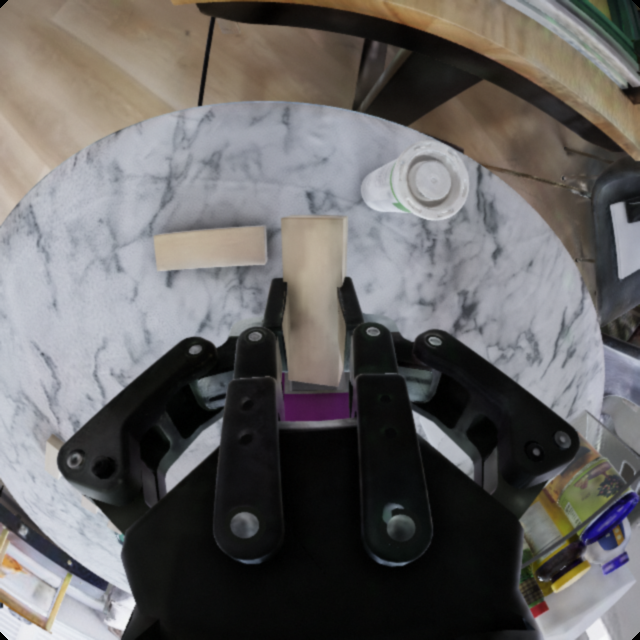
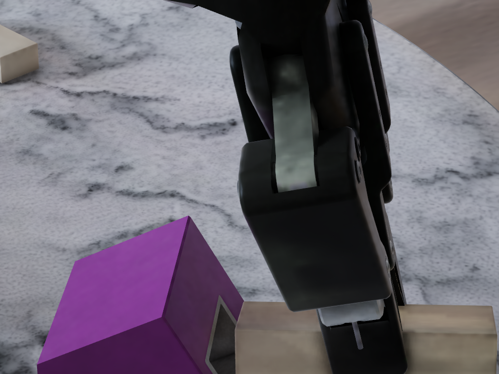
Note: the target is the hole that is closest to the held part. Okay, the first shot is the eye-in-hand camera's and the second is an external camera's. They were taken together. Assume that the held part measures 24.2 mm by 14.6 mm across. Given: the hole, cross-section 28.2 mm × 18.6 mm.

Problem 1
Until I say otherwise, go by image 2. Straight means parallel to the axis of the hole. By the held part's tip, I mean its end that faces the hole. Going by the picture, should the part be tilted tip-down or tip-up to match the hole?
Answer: tip-down
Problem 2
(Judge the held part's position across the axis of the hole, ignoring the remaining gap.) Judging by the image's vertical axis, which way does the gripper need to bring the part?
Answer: Down
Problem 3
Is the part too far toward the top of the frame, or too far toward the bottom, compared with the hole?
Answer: Too far toward the top
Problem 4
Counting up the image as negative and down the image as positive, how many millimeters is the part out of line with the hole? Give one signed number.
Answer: -4 mm
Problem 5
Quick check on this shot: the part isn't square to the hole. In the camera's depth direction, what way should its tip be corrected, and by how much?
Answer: Away from the camera, 15°
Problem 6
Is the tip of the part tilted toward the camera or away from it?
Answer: toward
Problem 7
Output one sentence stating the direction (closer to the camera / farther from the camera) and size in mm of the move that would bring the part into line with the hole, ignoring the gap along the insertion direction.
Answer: Move it 1 mm farther from the camera.
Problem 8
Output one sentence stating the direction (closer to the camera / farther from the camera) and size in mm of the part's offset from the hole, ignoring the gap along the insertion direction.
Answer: The part is 1 mm closer to the camera.
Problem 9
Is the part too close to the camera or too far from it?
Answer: Too close
